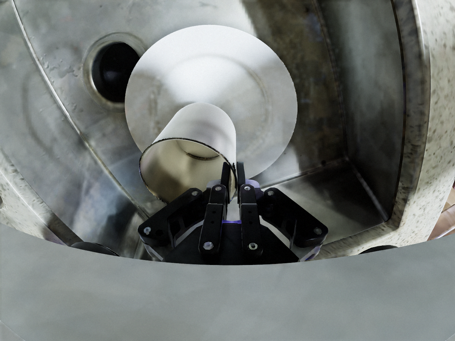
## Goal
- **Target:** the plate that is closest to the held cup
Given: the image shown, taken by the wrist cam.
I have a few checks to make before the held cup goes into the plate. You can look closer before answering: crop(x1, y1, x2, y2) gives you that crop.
crop(70, 0, 340, 270)
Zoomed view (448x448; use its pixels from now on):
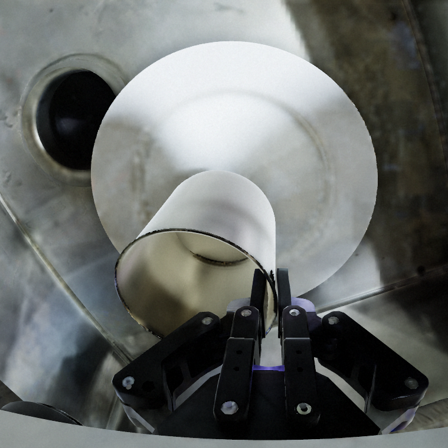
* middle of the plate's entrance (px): (227, 196)
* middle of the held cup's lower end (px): (221, 219)
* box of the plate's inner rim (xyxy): [96, 52, 367, 305]
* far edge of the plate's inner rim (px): (201, 301)
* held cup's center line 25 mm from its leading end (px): (216, 239)
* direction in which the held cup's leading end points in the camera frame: [0.05, -0.68, 0.73]
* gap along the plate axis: 12.6 mm
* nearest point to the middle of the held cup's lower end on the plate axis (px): (225, 203)
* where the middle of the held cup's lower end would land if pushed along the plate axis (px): (223, 212)
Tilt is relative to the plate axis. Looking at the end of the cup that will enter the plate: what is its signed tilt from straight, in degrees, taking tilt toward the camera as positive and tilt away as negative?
7°
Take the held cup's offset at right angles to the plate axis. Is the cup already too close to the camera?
No
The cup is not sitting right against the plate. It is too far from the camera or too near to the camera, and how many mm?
Too far from the camera, by 13.5 mm.
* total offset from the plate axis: 13.5 mm
